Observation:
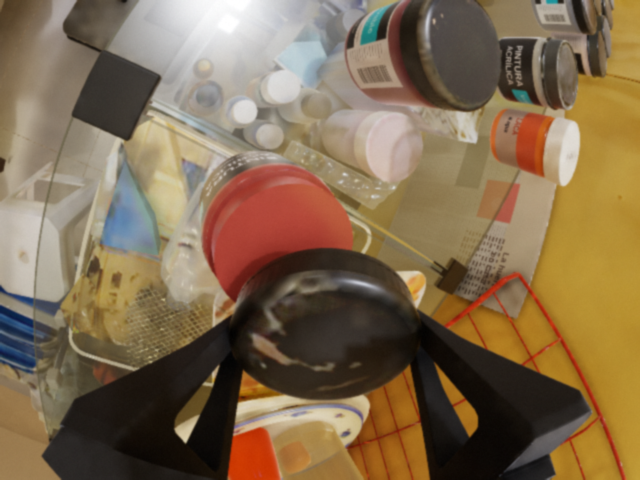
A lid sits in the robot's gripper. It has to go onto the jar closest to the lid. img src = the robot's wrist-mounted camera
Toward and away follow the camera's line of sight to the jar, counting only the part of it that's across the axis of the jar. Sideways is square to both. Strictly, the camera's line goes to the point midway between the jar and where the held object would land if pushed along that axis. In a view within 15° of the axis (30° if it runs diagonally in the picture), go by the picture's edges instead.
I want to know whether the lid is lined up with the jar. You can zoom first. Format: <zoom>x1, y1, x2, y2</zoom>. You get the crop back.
<zoom>150, 90, 490, 430</zoom>
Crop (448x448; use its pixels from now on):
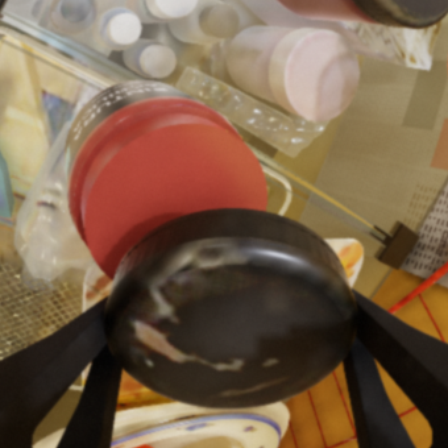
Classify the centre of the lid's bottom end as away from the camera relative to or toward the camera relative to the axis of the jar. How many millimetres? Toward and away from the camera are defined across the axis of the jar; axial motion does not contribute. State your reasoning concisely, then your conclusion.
Leading end at (230, 311), jar at (182, 219)
Gap along the axis ≈ 26.2 mm
Pushed straight on, it lands at (198, 262)
Its miss has a component of 45.0 px away from the camera
Scale that way ≈ 2.43 px/mm
Offset = 45.0 / 2.43 = 18.5 mm
=> 18.5 mm away
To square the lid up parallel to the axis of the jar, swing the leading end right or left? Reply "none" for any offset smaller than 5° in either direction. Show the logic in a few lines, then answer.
Leading end at (230, 311)
10 mm back along its center line: (231, 337)
If it were straight, that would be at (245, 334)
The difference has a component of 13.7 px left
At about 3.67 px/mm, that's 13.7 / 3.67 = 3.7 mm
Its tail end leans asin(3.7 / 10) = 22° that way, so its leading end points right
=> Left
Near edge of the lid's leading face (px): (176, 217)
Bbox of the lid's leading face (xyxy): [112, 208, 346, 377]
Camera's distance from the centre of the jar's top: 11.7 cm
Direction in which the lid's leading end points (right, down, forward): [0.00, -0.47, 0.88]
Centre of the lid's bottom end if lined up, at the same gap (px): (214, 265)
